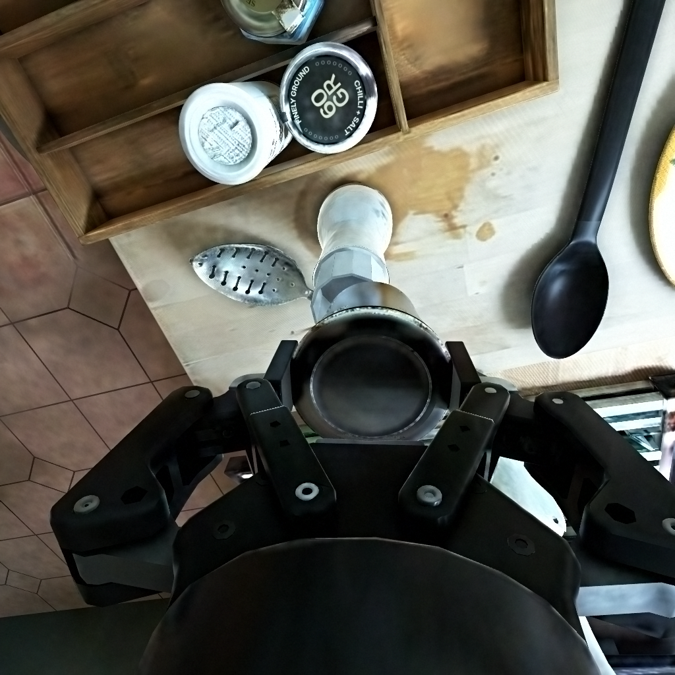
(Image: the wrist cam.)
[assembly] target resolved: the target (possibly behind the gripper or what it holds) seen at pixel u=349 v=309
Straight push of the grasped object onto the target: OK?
Not yet. Tilt the grasped object's rear end 6 degrees further from the camera, pivoting on its leading end. Move the grasped object 11.8 mm to the left and 1.6 mm nearer to the camera. Then push it straight on.

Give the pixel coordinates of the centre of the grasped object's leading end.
(371, 325)

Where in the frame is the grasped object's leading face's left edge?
(325, 324)

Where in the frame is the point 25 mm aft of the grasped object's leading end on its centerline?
(370, 347)

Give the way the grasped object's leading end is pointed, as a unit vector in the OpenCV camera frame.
[0.08, -0.42, 0.90]

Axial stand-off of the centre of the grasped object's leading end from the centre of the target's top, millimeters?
14.9 mm

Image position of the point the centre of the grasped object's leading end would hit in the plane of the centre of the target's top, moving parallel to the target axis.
(370, 312)

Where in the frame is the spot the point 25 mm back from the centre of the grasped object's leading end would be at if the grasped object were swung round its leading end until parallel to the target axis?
(372, 352)

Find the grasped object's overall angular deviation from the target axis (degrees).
7
